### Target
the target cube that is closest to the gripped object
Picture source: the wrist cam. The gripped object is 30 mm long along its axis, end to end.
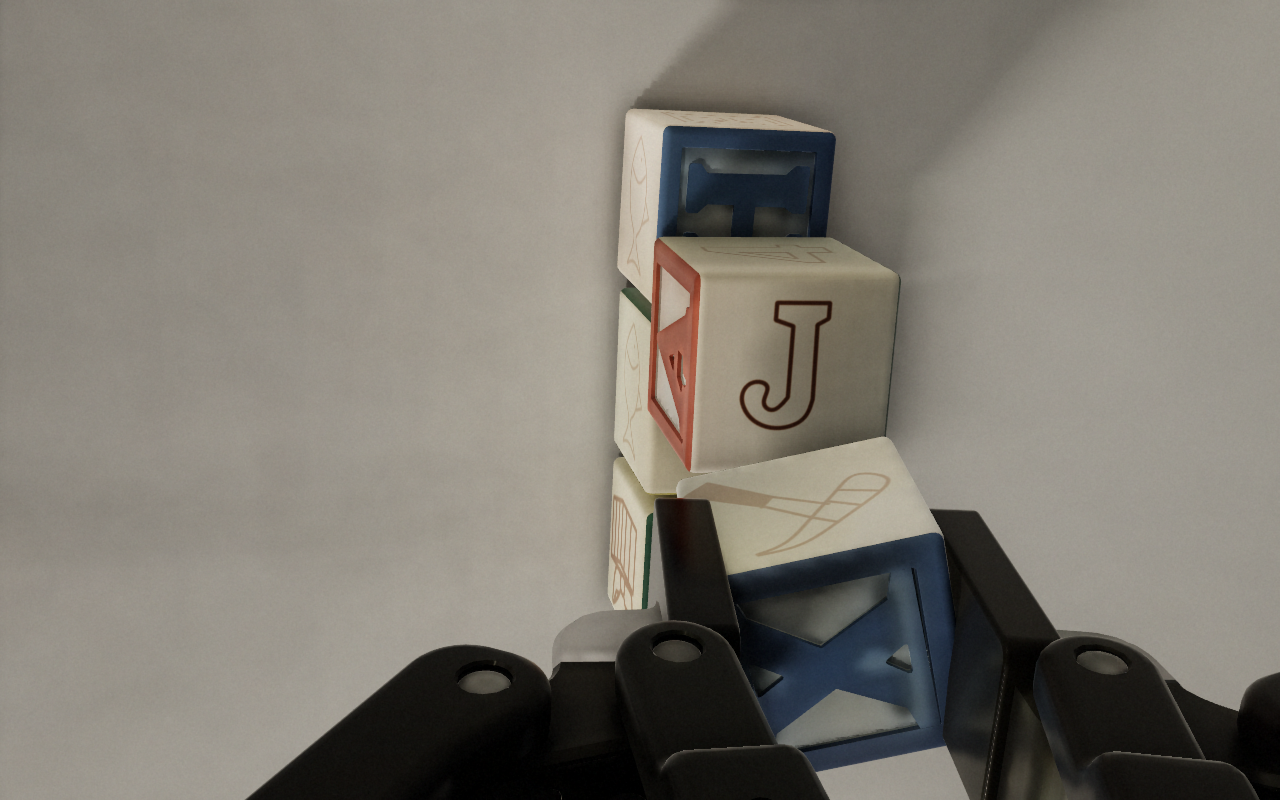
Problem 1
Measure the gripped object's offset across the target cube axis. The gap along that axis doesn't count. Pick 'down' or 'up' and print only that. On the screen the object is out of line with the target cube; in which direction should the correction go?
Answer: down

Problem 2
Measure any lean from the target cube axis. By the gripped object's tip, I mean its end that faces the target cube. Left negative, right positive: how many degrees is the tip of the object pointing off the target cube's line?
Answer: 10°

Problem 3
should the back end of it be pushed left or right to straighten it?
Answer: right

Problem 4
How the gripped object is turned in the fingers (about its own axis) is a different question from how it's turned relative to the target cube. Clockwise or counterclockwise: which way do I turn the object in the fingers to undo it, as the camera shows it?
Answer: clockwise

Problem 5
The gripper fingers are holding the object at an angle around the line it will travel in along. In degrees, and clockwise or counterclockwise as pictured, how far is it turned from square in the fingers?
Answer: 15 degrees, counterclockwise

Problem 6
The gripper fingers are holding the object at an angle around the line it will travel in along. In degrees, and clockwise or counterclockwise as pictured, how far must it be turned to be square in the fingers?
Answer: 15 degrees, clockwise

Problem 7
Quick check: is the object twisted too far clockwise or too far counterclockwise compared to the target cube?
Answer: counterclockwise

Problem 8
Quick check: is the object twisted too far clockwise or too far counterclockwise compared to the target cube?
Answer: counterclockwise

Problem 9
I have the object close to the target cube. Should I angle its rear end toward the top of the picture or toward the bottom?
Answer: Top

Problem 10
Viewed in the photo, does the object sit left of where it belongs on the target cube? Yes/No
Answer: Yes
